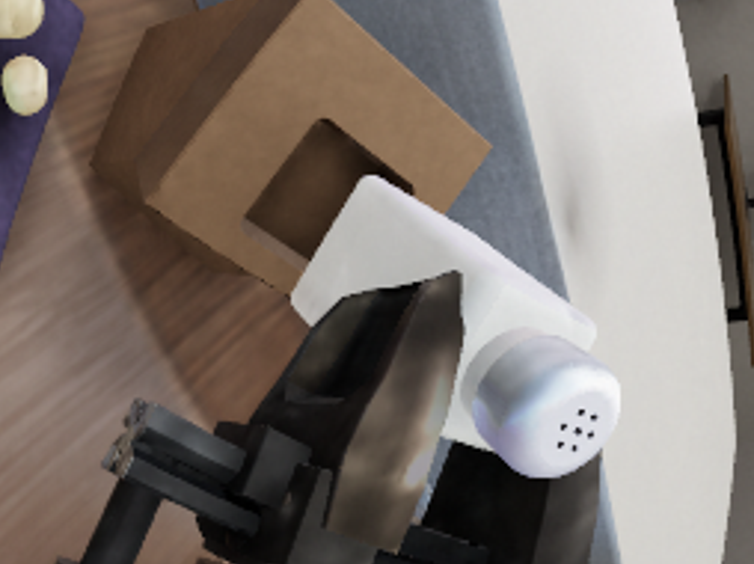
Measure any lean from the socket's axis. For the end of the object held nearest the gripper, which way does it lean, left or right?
left
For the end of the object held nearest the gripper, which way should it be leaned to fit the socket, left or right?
right
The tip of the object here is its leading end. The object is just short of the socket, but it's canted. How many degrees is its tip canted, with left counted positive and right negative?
-3°
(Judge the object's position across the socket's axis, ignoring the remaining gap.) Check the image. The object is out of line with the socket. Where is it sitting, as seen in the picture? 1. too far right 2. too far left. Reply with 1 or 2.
1
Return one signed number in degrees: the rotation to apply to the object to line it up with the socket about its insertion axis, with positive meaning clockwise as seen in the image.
6
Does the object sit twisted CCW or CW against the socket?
It sits twisted 6° CCW.
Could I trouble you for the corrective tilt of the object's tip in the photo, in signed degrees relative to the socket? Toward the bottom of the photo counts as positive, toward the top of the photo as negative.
-2°
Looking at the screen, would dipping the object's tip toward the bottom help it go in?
No
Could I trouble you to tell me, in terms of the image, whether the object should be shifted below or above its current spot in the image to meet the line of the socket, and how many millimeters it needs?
Above, 6 mm
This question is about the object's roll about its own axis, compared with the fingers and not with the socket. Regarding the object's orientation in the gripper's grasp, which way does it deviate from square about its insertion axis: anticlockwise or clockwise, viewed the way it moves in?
Anticlockwise
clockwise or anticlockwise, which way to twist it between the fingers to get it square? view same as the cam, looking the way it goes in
clockwise
